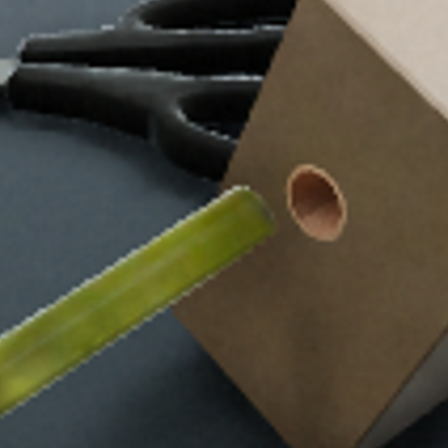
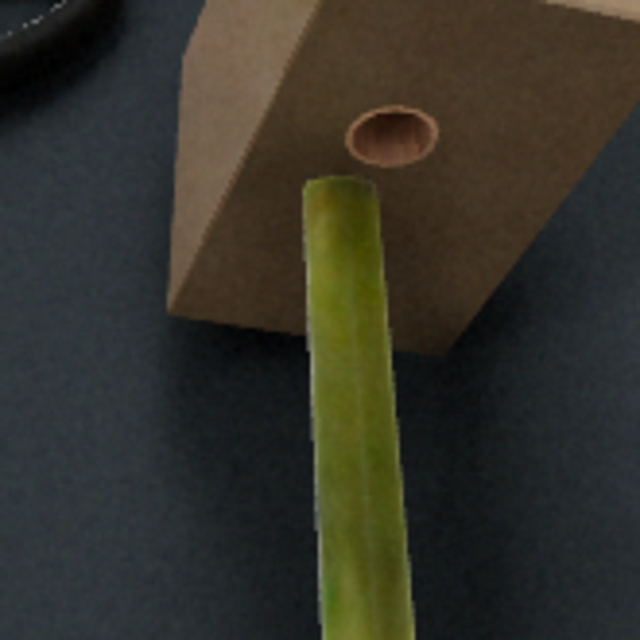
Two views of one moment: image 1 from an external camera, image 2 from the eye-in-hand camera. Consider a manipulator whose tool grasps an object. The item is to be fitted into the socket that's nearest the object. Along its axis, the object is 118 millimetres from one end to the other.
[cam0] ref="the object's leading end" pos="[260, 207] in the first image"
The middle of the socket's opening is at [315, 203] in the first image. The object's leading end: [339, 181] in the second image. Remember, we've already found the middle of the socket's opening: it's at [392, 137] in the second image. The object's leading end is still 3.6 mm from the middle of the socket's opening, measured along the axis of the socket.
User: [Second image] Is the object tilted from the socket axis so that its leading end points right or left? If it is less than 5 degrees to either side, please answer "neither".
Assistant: neither
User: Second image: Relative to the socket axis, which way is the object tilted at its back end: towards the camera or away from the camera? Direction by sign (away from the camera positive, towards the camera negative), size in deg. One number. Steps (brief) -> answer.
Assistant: If it were straight, the object would be seen about 56° from end-on
It's seen about 63° from end-on
Its back end leans 63 - 56 = 7° away from the camera, so its leading end points towards the camera
Final answer: 7
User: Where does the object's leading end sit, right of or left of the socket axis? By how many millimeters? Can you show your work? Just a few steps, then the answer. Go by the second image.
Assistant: Leading end at [339, 181], socket at [392, 137]
Gap along the axis ≈ 3.6 mm
Pushed straight in, it lands at [337, 150]
Its miss has a component of 55.7 px left
Scale that way ≈ 9.53 px/mm
Offset = 55.7 / 9.53 = 5.8 mm
Final answer: left, 5.8 mm
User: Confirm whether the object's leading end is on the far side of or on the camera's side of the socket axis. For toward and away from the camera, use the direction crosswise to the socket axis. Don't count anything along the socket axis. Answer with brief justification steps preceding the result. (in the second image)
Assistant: The second image: leading end at [339, 181], socket at [392, 137]
The first image: leading end at [260, 207], socket at [315, 203]
Let g be the gap along the axis, d the offset away from the second image's camera, and s the offset to the right in the second image
s ≈ -5.8 mm
In the second image it looks 3.8 mm out along the axis: 0.81 g + 0.59 d + 0.02 s = 3.8
In the first image it looks -2.9 mm across the axis (down is positive): 0.71 d + 0.7 s = -2.9
Solving: g = 3.6 mm, d = 1.6 mm
Final answer: far side
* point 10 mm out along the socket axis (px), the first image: [257, 235]
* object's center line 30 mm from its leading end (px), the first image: [72, 334]
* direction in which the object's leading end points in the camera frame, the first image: [0.73, -0.53, 0.42]
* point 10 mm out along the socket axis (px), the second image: [400, 223]
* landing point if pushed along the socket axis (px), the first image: [280, 196]
